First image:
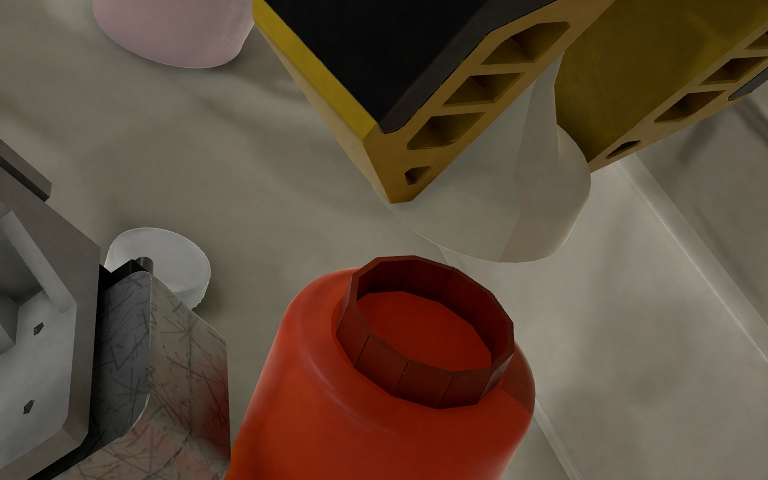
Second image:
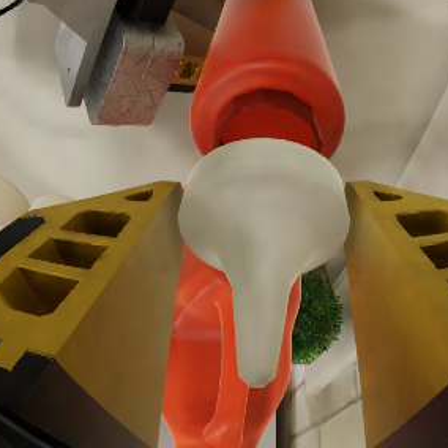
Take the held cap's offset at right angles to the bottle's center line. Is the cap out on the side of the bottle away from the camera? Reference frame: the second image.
No
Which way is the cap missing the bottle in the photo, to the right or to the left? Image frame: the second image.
It's missing it to the left.
